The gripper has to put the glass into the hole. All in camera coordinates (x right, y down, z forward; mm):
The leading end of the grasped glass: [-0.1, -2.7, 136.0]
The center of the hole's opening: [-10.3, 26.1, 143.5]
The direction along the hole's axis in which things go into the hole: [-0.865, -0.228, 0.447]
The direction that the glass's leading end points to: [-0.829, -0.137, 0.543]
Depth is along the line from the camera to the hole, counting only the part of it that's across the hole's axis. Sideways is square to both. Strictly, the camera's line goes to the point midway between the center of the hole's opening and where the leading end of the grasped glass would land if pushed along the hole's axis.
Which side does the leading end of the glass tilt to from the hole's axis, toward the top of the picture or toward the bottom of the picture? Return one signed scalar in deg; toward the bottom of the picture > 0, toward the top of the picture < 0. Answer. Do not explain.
4
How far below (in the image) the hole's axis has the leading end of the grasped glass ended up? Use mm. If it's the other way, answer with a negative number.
-29.7
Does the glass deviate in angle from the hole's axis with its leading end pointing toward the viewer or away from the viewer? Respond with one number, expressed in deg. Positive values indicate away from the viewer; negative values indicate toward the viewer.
7
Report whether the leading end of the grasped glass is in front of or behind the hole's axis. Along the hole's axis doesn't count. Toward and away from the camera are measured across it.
in front
